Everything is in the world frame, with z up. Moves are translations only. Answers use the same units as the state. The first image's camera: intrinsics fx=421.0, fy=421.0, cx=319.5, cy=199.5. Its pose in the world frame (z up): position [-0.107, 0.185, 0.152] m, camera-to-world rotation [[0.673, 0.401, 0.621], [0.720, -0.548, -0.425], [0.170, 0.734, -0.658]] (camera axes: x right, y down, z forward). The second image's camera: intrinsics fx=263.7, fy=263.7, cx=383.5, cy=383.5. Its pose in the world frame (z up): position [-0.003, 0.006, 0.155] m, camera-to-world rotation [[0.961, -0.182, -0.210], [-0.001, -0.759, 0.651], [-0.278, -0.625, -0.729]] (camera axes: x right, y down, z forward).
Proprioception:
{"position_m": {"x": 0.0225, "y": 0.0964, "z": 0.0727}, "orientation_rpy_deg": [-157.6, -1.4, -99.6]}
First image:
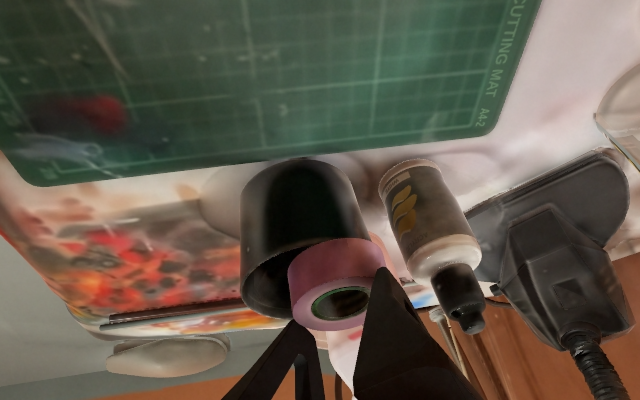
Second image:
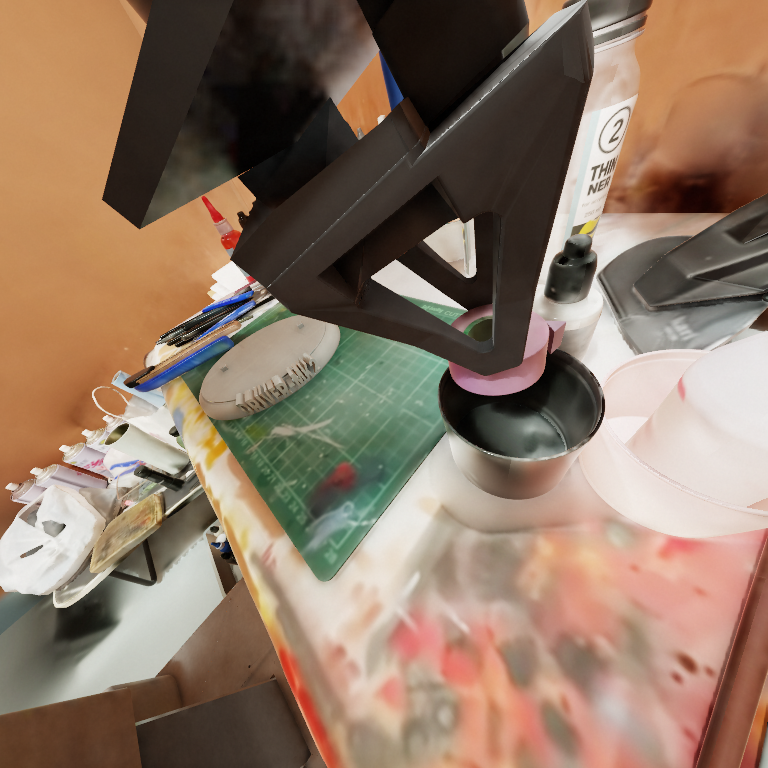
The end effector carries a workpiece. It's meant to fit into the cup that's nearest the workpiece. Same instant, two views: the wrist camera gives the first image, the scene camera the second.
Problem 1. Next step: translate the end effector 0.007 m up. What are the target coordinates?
{"x": 0.0225, "y": 0.0964, "z": 0.0797}
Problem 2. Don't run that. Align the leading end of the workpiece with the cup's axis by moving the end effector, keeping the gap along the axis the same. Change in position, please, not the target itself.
{"x": 0.0033, "y": -0.0173, "z": 0.0000}
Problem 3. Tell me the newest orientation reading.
[-157.6, -1.4, -99.6]
